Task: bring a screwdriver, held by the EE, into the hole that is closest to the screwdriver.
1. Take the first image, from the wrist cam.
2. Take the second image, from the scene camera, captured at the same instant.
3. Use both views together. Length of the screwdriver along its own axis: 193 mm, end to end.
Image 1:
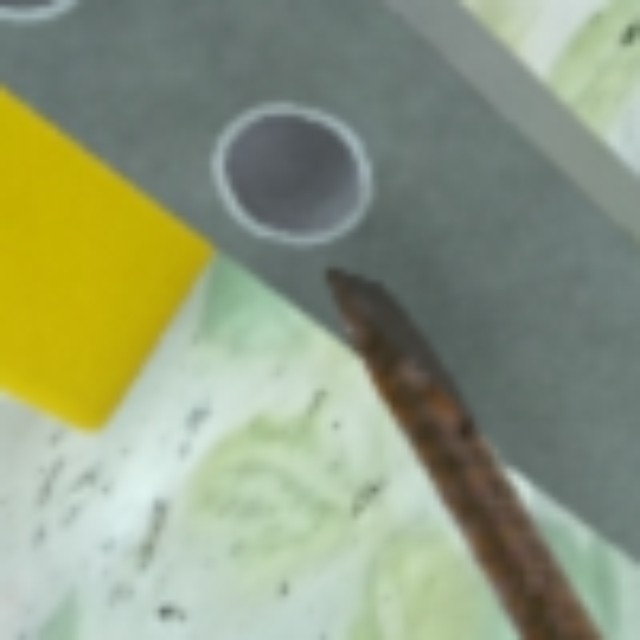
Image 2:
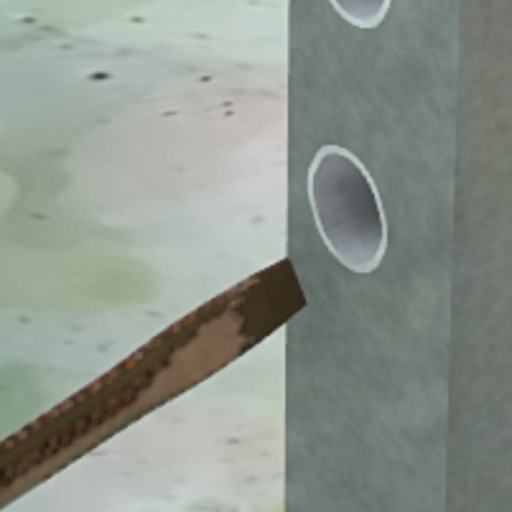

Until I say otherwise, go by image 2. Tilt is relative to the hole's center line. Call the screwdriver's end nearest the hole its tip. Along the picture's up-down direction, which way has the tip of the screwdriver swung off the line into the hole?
Upward

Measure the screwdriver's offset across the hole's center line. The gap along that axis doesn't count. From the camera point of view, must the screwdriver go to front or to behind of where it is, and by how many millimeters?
To front, 7.2 mm

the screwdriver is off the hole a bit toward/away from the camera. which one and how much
away, 7.2 mm

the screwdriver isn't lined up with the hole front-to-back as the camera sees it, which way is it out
back, away from the camera

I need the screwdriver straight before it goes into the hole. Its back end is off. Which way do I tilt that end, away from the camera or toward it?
Toward the camera.

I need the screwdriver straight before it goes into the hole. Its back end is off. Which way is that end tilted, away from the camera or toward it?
Away from the camera.

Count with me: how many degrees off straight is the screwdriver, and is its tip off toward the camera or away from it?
8 degrees, toward the camera.

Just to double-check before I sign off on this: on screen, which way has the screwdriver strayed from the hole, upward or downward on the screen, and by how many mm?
Downward, 4.2 mm
